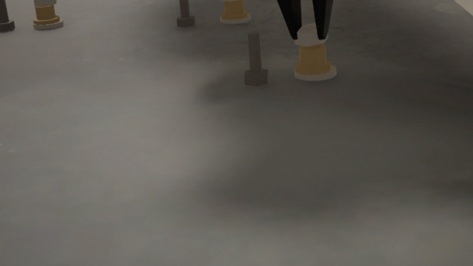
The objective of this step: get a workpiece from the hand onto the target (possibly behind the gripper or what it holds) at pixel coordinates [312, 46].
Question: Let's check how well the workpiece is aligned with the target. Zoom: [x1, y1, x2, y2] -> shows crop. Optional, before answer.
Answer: [270, 0, 370, 100]
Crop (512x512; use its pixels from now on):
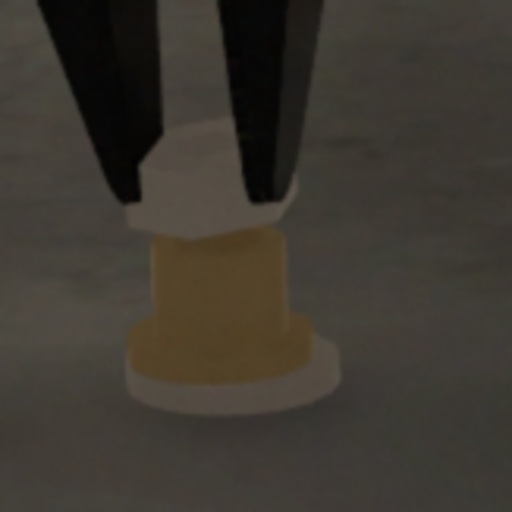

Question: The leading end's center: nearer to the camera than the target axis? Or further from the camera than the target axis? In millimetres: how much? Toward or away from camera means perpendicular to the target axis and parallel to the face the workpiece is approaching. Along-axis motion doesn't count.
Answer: Further, 0.3 mm

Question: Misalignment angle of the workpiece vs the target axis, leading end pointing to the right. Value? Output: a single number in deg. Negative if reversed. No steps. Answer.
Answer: 5

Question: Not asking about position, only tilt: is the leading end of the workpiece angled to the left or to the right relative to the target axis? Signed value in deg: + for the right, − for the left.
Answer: 5

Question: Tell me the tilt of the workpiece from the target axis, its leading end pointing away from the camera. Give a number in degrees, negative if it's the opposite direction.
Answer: 3

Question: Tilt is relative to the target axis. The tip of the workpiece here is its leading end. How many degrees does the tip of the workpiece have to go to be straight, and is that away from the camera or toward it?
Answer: 3°, toward the camera
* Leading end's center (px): (213, 209)
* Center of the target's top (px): (218, 239)
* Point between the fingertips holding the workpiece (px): (208, 228)
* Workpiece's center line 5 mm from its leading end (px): (205, 144)
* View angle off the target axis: 75 degrees
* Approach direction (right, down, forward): [0.07, 0.93, 0.37]
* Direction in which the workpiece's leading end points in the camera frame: [0.15, 0.90, 0.41]
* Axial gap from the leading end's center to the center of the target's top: 2.1 mm
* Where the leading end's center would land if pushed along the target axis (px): (214, 238)
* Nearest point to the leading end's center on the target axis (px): (217, 210)
